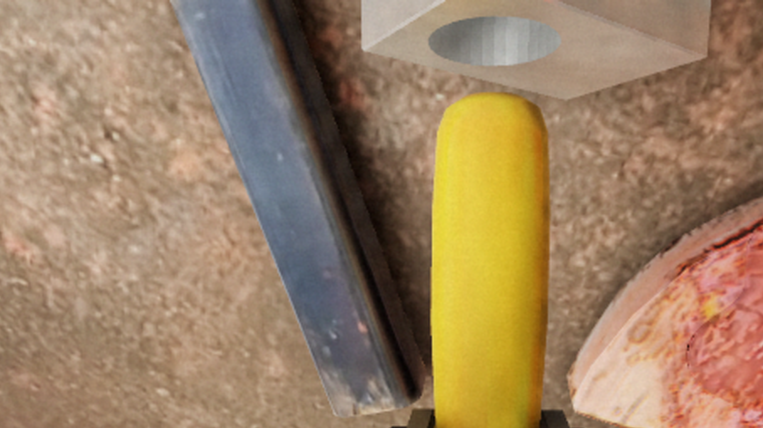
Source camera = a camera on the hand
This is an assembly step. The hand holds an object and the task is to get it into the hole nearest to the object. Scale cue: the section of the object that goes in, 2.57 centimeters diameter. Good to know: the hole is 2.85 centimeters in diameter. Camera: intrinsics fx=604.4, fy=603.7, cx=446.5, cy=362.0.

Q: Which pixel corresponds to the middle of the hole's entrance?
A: (493, 43)
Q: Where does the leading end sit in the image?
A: (492, 97)
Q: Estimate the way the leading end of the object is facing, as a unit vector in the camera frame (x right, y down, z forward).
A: [0.00, -0.98, -0.21]
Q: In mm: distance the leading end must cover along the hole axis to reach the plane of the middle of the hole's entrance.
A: 10.4 mm
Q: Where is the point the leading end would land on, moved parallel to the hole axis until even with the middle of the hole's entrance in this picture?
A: (494, 47)
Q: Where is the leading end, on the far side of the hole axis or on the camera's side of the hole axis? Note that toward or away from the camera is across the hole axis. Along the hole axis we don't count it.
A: Far side
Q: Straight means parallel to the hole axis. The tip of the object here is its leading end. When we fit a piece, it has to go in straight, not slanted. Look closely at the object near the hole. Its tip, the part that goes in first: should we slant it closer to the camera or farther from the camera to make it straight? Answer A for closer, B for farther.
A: B
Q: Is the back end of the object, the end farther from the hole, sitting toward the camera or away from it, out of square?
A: Away from it
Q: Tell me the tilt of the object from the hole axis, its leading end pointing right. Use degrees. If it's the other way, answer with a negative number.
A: 0
